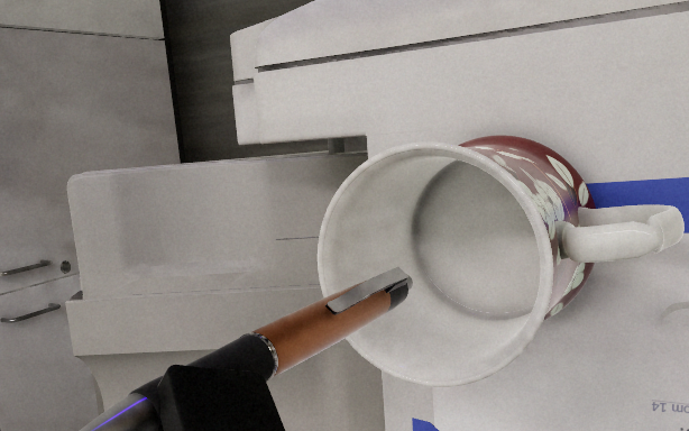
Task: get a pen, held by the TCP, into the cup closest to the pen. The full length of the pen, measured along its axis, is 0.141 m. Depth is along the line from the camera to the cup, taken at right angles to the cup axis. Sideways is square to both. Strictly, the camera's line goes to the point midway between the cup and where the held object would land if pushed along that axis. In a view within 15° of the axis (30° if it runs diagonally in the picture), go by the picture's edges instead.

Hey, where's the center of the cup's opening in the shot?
[425, 267]

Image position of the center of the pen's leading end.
[405, 282]

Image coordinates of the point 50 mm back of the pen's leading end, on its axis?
[330, 320]

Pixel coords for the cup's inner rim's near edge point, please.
[529, 212]

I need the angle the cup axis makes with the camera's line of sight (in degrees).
25°

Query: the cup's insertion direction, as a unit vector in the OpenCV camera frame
[0.52, -0.23, 0.82]

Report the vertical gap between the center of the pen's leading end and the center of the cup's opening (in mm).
30.7 mm

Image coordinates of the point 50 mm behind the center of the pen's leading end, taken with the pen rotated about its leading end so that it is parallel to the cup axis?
[331, 320]

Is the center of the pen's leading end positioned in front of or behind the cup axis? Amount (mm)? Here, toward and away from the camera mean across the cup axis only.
in front, 5.4 mm

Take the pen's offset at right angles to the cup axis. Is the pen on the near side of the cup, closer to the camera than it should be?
Yes

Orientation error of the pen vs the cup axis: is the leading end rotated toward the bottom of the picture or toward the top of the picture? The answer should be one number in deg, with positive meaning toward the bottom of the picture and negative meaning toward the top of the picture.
0
